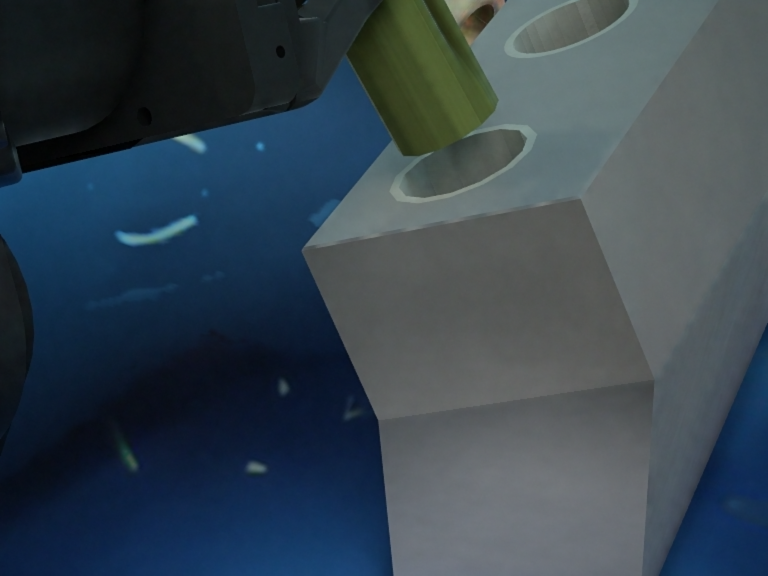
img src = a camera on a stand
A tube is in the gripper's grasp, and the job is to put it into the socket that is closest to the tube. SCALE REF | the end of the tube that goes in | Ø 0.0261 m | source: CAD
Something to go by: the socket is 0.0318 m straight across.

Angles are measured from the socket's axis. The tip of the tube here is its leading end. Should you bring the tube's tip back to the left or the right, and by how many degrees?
The left, 6°
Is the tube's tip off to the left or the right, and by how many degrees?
The right, 6°
